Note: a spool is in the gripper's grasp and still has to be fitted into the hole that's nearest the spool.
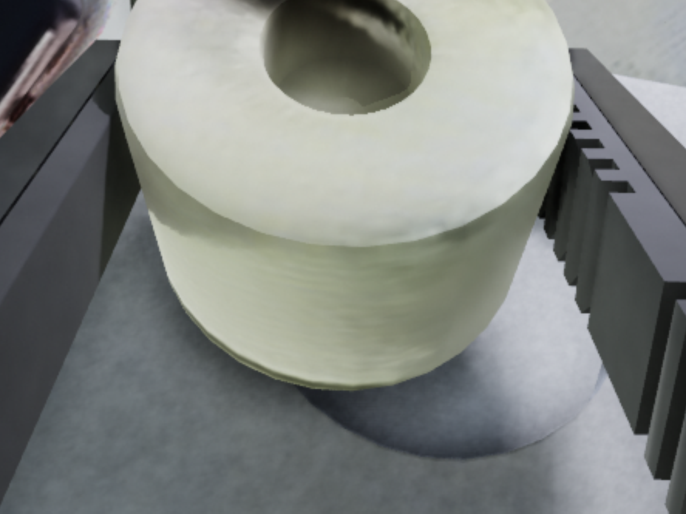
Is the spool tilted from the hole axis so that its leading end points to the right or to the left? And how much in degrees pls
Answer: 0 degrees
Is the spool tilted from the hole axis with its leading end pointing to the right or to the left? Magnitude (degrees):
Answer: 0 degrees
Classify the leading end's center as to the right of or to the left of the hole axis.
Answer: left
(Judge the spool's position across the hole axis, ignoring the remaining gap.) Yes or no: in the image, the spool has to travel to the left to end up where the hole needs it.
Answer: No
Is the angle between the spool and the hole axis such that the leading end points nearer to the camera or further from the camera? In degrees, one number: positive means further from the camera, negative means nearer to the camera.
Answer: -2
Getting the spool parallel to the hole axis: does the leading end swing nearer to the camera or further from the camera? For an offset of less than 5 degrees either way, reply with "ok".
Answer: ok
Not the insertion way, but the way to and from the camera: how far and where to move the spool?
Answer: 0.8 mm closer to the camera
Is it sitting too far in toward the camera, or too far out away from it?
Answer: Too far out away from it
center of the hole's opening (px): (437, 264)
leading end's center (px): (340, 220)
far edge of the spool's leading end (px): (362, 84)
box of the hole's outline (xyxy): [250, 114, 628, 457]
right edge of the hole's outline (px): (630, 290)
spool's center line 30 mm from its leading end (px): (346, 45)
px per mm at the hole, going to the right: 8.2
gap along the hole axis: 6.3 mm
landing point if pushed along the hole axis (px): (339, 246)
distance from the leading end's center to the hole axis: 12.2 mm
